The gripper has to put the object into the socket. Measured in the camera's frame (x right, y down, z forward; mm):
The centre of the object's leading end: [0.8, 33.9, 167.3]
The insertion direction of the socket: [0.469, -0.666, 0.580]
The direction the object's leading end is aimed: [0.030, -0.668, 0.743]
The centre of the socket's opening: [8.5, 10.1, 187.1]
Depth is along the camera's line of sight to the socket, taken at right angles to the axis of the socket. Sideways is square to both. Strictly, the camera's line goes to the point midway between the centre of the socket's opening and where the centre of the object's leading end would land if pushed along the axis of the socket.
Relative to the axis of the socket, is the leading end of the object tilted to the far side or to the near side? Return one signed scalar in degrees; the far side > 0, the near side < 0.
15.0
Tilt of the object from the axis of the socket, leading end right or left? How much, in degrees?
left, 22.8°
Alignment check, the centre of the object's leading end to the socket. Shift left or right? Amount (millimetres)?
left, 7.6 mm
